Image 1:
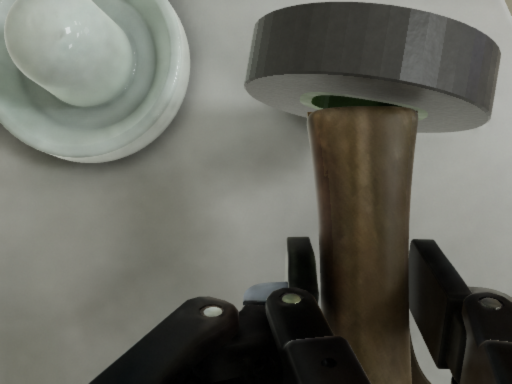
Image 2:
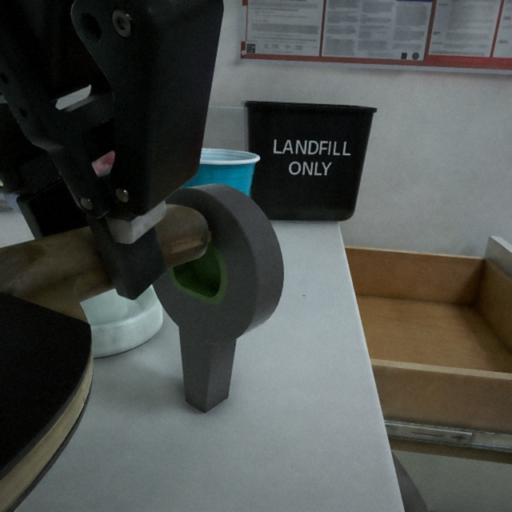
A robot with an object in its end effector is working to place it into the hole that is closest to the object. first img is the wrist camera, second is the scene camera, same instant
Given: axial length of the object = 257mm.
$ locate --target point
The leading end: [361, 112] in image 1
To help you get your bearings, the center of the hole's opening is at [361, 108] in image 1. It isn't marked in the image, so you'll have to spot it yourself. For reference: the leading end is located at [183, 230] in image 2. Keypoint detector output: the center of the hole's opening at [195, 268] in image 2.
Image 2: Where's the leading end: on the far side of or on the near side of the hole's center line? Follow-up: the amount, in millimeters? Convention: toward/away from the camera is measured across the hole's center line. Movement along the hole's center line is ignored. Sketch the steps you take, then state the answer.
Image 2: leading end at [183, 230], hole at [195, 268]
Image 1: leading end at [361, 112], hole at [361, 108]
Let g be the gap along the axis, d the offset away from image 2's camera, and s the offset downward in image 2
s ≈ -20.3 mm
In image 2 it looks -0.5 mm out along the axis: 0.76 g + 0.64 d + 0.04 s = -0.5
In image 1 it looks 0.1 mm across the axis (right is positive): -0.96 d + 0.3 s = 0.1
Solving: g = 5.8 mm, d = -6.4 mm
Answer: Near side, 6.4 mm
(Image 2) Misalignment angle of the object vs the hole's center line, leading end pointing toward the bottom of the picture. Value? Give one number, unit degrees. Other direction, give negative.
-4
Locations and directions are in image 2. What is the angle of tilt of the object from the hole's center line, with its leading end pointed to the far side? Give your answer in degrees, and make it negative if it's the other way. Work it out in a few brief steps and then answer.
If it were straight, the object would be seen about 50° from end-on
It's seen about 40° from end-on
Its back end leans 50 - 40 = 10° to the near side, so its leading end points to the far side
Answer: 10
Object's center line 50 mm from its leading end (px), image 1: [364, 274]
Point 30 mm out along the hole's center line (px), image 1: [347, 192]
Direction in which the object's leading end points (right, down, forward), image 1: [-0.02, -1.00, 0.04]
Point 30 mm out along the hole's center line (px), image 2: [148, 285]
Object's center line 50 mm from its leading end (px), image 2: [107, 256]
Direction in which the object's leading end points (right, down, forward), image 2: [0.47, -0.26, 0.84]
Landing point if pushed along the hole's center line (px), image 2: [191, 228]
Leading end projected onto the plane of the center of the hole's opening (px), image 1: [364, 94]
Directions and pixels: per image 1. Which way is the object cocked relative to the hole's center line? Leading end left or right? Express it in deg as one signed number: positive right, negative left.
-11
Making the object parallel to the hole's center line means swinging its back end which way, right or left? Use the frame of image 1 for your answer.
Left
